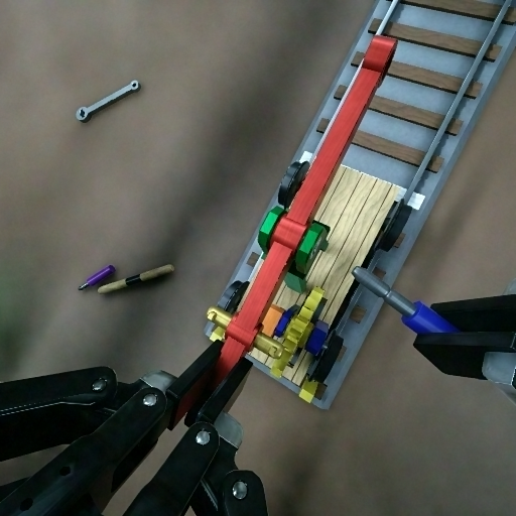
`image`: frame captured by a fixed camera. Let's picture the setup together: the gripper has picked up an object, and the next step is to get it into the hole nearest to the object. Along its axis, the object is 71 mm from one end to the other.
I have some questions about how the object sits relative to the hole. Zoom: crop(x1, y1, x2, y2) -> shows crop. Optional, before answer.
crop(280, 180, 440, 340)
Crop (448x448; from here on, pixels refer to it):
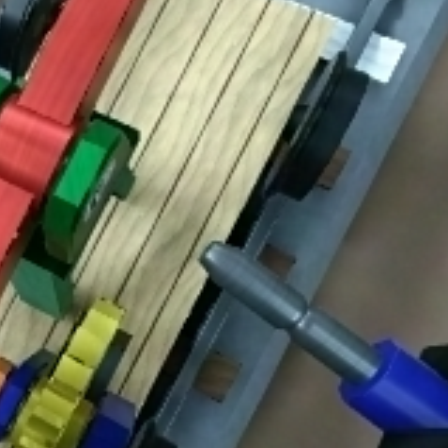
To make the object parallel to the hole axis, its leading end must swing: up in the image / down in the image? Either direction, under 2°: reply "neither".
Down
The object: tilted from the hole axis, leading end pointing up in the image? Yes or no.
Yes
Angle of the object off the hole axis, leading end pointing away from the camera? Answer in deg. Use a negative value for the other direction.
-8
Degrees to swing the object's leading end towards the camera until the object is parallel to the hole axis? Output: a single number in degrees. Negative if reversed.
-8
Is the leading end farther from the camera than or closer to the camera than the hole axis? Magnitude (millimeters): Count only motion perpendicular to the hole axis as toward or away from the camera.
Hard to tell from this view: somewhere between 9.0 mm closer and 11.0 mm farther. I'd look again from closer, or from another side.
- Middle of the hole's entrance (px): (98, 190)
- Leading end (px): (206, 250)
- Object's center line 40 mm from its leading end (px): (411, 402)
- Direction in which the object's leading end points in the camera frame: [-0.79, -0.61, 0.10]
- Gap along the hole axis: 20.2 mm
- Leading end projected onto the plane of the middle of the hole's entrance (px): (96, 197)
